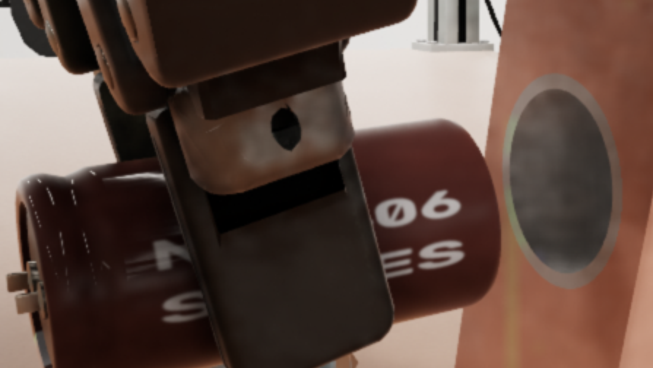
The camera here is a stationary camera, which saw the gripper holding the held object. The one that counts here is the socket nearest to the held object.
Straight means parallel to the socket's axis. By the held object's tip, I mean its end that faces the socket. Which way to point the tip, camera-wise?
Away from the camera.
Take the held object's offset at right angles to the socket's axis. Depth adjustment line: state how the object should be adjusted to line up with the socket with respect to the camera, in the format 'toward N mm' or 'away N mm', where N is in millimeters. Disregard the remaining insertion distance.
away 1 mm
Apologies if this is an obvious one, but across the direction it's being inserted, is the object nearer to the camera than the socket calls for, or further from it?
nearer
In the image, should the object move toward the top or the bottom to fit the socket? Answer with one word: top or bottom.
top
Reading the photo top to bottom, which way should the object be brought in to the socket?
Toward the top
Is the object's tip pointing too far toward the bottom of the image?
No
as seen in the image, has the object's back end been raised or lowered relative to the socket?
it's been lowered.
